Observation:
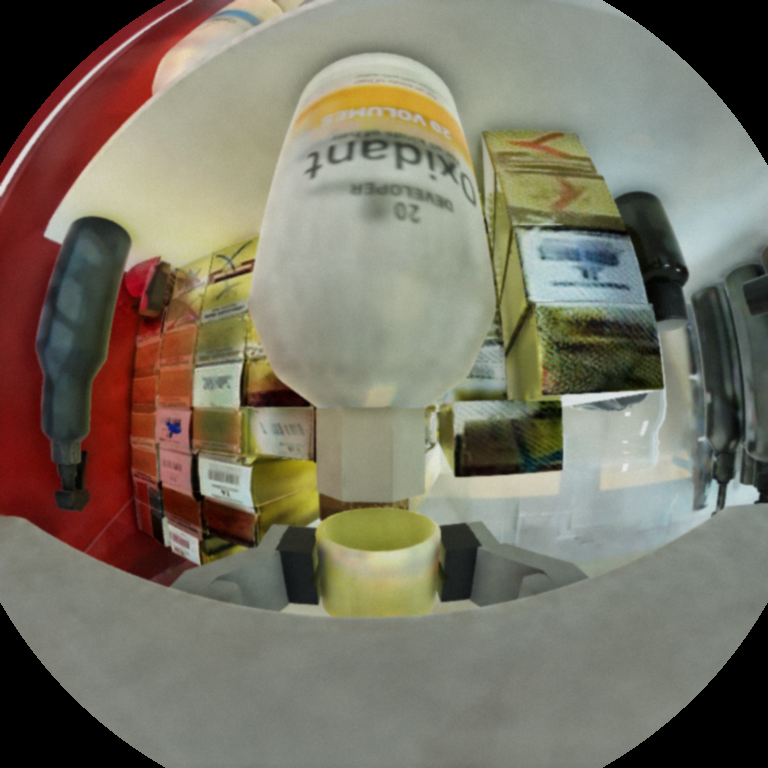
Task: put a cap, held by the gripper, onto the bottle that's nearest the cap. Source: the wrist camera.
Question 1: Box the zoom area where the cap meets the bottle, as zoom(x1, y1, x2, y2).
zoom(220, 440, 460, 680)
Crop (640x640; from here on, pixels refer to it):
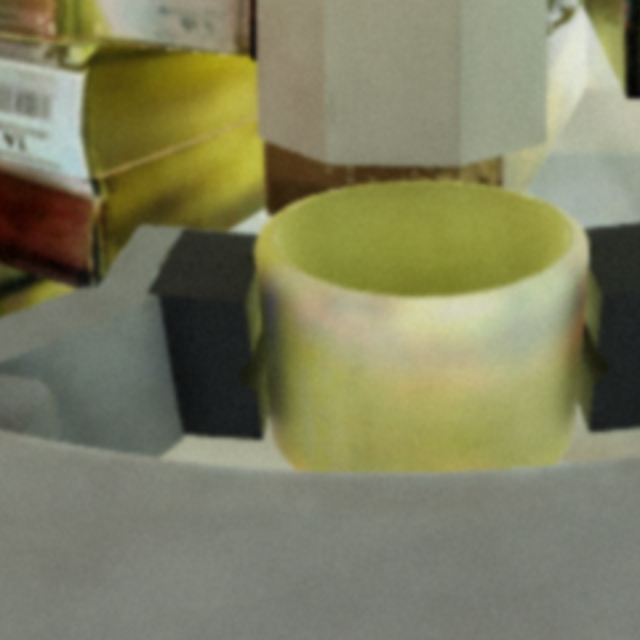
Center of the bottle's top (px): x=405, y=130
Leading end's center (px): x=421, y=230
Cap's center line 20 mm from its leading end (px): x=423, y=389
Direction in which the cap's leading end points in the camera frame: [0.00, -1.00, 0.07]
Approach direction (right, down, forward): [0.00, -0.99, 0.12]
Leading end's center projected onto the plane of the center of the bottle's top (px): x=421, y=126

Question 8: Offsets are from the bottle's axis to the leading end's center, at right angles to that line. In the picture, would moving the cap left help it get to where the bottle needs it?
Yes

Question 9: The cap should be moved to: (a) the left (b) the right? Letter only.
a

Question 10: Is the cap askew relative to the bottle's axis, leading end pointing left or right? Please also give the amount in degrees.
Left, 0.1 degrees

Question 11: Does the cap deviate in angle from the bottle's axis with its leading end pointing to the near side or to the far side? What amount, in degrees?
Near side, 2.9 degrees

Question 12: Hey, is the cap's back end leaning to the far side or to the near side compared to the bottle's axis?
Far side

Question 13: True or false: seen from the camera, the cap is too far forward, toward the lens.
False

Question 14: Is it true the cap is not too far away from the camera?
No
